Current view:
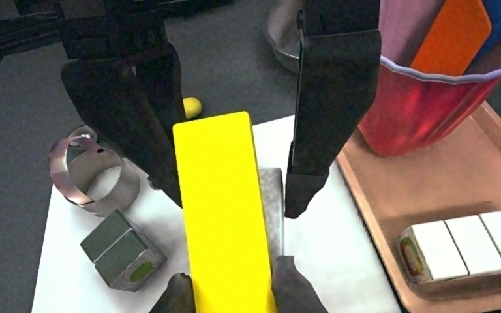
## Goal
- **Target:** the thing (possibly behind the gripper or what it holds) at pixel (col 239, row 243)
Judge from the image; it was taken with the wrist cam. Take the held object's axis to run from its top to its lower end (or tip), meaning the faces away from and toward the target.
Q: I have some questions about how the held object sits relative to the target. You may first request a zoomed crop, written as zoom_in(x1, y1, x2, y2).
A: zoom_in(110, 13, 410, 313)
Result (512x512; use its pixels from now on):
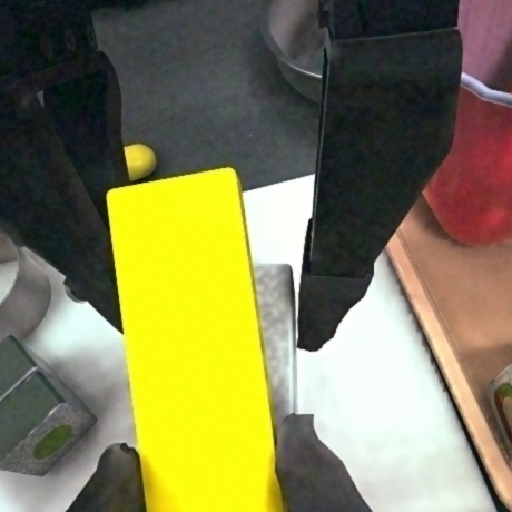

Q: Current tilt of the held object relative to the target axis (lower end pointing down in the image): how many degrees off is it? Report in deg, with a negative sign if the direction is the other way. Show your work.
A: Lower end at (206, 368)
10 mm back along its center line: (197, 378)
If it were straight, that would be at (195, 353)
The difference has a component of 23.6 px down in the image
At about 5.42 px/mm, that's 23.6 / 5.42 = 4.4 mm
Its top leans asin(4.4 / 10) = 26° that way, so its lower end points up in the image
So: -26

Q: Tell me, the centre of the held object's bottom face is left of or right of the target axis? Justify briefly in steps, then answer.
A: Lower end at (206, 368), target at (219, 393)
Gap along the axis ≈ 20.8 mm
Pushed straight on, it lands at (223, 393)
Its miss has a component of 3.5 px right
Scale that way ≈ 4.16 px/mm
Offset = 3.5 / 4.16 = 0.8 mm
So: Right

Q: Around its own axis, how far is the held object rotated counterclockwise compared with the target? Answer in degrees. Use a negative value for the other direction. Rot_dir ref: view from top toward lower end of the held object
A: 9

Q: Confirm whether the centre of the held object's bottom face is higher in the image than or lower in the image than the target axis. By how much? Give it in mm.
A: 0.1 mm lower

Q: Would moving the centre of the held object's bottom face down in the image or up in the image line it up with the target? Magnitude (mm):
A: 0.1 mm up

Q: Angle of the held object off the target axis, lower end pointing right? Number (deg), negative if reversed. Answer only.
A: -1

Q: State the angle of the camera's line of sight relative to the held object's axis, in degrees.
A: 14

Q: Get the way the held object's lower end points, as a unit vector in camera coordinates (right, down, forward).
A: [0.10, 0.07, 0.99]

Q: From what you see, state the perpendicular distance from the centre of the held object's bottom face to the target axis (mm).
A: 0.9
